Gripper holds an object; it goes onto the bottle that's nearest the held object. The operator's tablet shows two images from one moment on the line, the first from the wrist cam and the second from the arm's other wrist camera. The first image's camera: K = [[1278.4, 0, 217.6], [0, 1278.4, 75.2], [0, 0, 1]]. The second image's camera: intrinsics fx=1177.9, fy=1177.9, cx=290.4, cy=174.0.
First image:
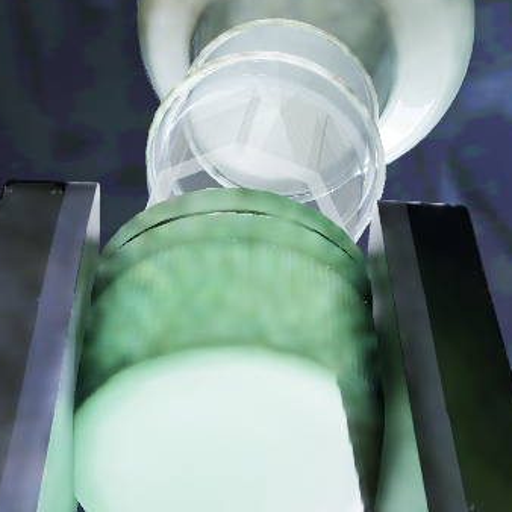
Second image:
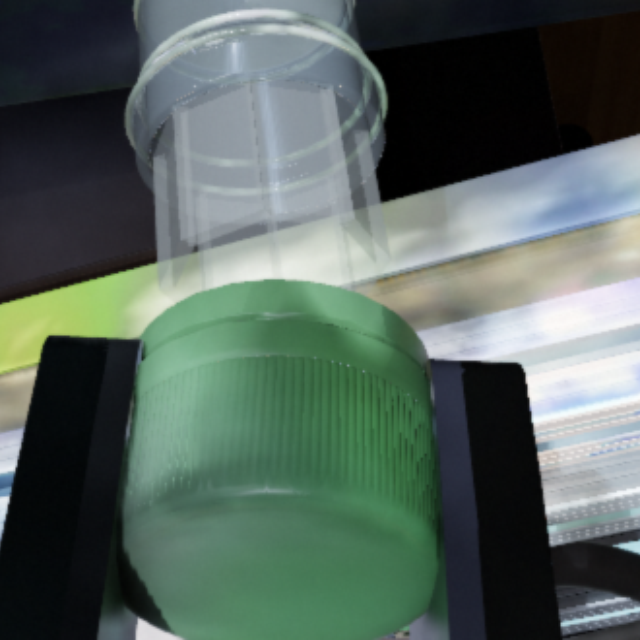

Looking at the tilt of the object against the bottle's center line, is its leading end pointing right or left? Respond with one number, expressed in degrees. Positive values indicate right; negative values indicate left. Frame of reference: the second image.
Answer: +6
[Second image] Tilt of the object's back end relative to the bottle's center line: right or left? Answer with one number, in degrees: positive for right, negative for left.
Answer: -6
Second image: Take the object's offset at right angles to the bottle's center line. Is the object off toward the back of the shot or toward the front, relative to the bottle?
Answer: Toward the front
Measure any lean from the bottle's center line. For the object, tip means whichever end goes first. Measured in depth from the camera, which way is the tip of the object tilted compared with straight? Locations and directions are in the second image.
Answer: Away from the camera
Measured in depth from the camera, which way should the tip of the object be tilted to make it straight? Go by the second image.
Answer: Toward the camera
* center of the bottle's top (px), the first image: (242, 244)
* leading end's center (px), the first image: (232, 305)
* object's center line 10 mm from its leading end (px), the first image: (229, 386)
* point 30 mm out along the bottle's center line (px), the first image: (188, 438)
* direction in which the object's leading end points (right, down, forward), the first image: [0.03, -0.49, 0.87]
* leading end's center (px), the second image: (280, 374)
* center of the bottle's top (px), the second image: (274, 275)
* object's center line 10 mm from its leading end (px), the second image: (278, 480)
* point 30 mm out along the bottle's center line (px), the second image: (313, 620)
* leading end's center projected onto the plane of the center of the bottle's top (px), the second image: (269, 271)
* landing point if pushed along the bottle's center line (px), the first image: (247, 250)
